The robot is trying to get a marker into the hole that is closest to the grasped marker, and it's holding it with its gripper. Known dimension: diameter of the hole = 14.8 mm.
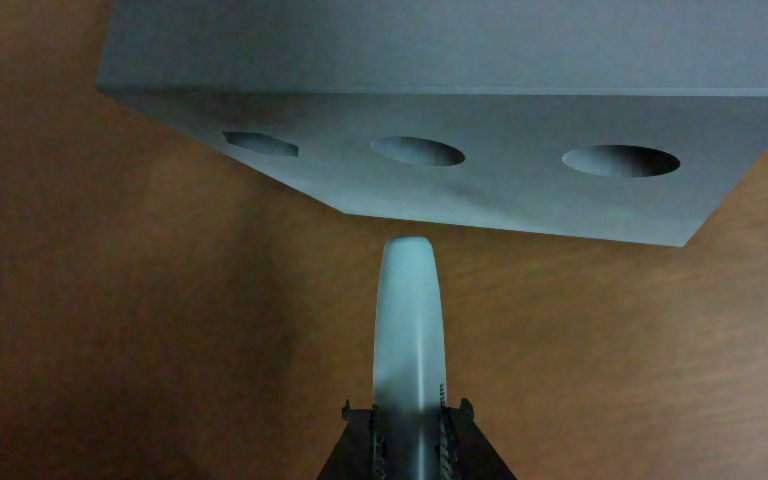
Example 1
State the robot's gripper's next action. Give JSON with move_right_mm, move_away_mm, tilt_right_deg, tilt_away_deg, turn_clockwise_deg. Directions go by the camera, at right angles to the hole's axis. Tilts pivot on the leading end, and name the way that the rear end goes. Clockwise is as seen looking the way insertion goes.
{"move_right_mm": -0.5, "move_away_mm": -8.9, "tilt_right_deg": -10, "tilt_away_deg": -3, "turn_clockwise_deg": 0}

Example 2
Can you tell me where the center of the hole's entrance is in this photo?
(417, 152)

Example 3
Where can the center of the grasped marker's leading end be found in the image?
(407, 236)

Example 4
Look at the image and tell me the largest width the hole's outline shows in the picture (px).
95

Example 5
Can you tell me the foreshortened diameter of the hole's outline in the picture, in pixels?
26

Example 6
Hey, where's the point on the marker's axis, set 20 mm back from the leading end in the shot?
(409, 355)

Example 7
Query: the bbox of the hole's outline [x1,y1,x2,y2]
[371, 136, 465, 166]

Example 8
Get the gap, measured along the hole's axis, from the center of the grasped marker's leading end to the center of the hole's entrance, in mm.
12

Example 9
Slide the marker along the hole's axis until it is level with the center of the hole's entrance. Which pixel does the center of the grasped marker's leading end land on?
(418, 167)

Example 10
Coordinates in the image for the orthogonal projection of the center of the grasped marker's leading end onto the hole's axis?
(405, 228)
